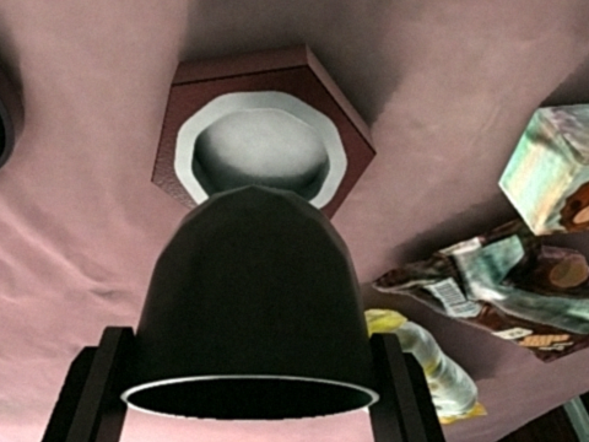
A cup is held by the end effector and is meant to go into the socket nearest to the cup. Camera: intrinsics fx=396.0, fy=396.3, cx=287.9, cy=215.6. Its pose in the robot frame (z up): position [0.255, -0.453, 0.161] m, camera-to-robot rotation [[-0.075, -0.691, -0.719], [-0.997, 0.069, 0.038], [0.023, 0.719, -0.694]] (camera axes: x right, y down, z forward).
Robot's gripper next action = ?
Tilt the cup's tail end 10 degrees closer to the camera, pivoting on its leading end. Move the cup 0.0013 m closer to the camera. Then slide it straight in.

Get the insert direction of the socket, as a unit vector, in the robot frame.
[0.00, 0.00, -1.00]

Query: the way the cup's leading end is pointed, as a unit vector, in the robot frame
[0.17, -0.02, -0.99]
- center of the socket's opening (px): (261, 168)
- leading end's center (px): (258, 219)
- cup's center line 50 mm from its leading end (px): (254, 343)
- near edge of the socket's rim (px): (263, 106)
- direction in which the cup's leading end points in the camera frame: [-0.01, -0.83, 0.56]
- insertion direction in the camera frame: [-0.02, -0.72, 0.69]
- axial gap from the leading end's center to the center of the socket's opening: 0.0306 m
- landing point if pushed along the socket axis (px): (260, 170)
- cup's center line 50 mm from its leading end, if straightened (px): (254, 333)
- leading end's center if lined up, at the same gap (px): (259, 217)
